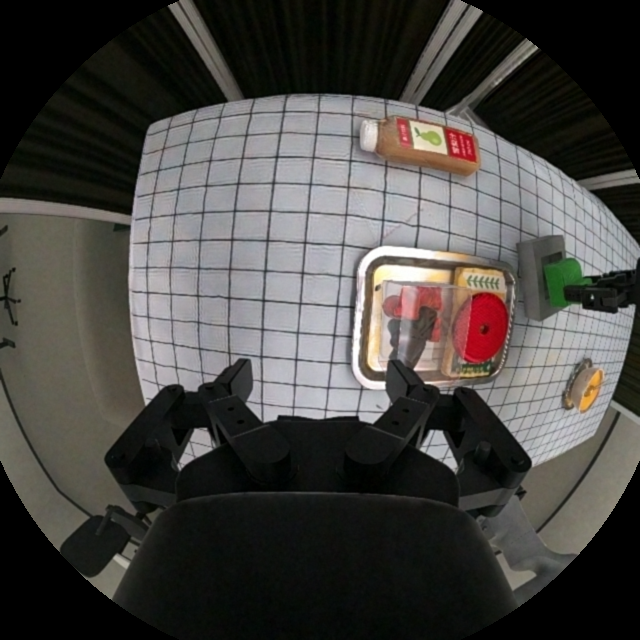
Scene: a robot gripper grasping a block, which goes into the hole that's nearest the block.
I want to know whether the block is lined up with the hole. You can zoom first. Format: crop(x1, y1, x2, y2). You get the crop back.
crop(500, 240, 610, 350)
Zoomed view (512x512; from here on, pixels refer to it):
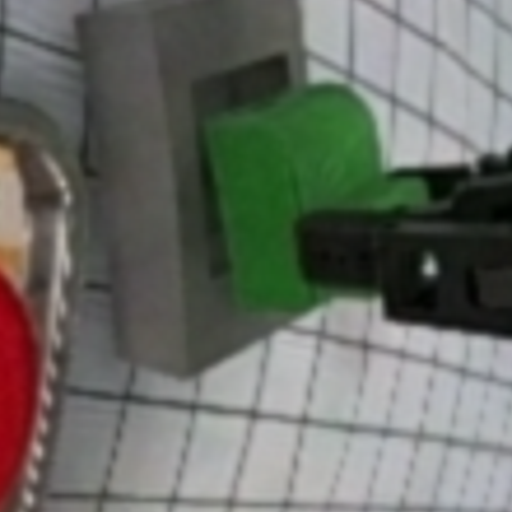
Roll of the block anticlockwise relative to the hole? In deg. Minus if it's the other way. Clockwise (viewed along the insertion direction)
0.0
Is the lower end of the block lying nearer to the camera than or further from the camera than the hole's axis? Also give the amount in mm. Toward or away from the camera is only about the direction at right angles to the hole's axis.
Hard to tell from this view: probably between 10 mm nearer and 4 mm further. A closer look or another angle would help.
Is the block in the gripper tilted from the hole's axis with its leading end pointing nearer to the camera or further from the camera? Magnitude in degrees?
further, 1.4°
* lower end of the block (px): (267, 195)
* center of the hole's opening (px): (252, 162)
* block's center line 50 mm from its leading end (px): (376, 189)
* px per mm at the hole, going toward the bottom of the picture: 2.9
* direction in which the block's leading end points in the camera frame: [0.04, -0.08, 1.00]
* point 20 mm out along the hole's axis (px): (294, 168)
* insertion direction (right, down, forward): [0.01, -0.22, 0.98]
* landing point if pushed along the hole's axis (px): (253, 193)
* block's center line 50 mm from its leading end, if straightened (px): (377, 213)
